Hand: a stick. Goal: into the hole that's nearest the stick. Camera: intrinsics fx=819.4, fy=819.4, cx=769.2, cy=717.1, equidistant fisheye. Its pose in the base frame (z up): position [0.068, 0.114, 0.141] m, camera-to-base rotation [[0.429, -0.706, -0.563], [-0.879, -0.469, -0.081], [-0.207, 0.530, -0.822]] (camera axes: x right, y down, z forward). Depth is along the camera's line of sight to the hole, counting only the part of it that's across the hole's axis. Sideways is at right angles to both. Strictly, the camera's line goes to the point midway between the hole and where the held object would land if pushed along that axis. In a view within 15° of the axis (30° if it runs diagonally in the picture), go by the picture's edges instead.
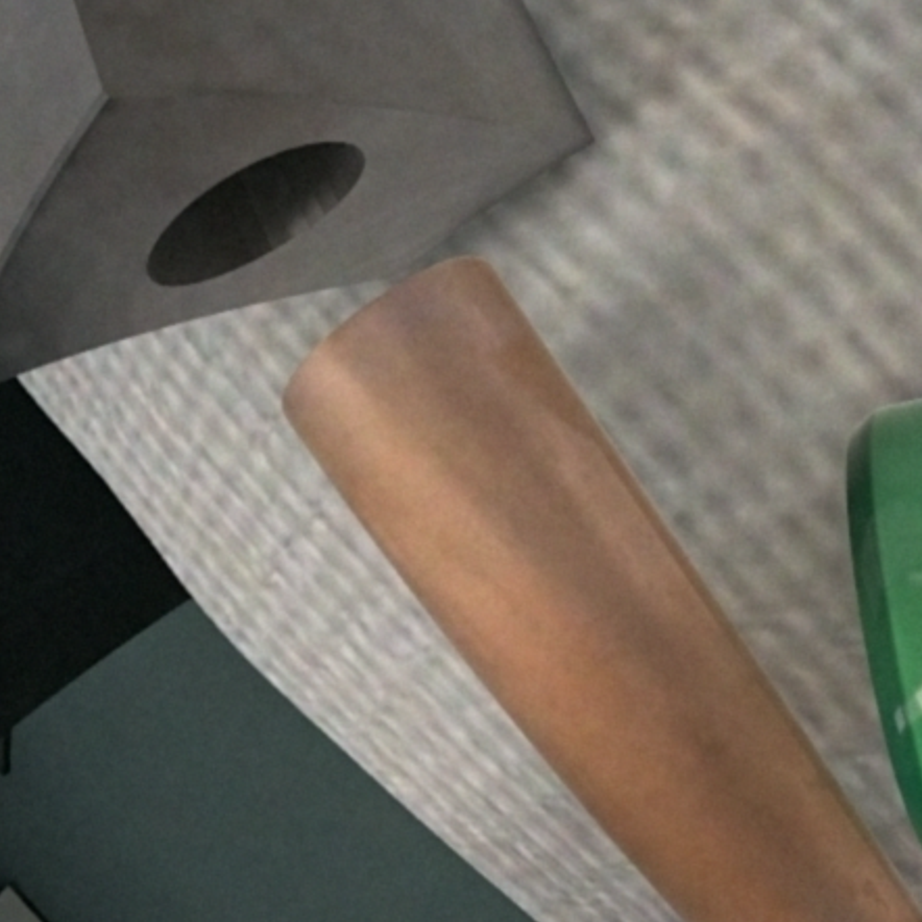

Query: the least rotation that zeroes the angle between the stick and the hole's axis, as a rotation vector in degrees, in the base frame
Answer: [-2, 2, -6]
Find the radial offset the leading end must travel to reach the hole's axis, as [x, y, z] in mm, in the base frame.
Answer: [-7.1, 5.8, 0.6]
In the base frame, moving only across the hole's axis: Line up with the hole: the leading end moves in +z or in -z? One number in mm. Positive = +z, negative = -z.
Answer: 0.6
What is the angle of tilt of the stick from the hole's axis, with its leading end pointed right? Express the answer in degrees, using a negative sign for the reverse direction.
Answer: -7
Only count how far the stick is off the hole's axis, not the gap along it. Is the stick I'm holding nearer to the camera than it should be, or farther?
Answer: It's nearer than it should be.
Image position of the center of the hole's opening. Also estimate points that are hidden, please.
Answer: [256, 216]
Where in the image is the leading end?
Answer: [379, 327]
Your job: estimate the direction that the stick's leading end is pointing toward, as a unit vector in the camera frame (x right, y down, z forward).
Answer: [-0.51, -0.75, -0.42]
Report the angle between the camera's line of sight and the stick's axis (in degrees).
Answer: 77
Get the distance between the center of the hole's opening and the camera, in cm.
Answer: 11.4 cm
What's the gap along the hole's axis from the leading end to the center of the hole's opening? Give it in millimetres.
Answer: 23.1 mm
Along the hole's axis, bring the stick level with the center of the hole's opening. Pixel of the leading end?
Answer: [304, 172]
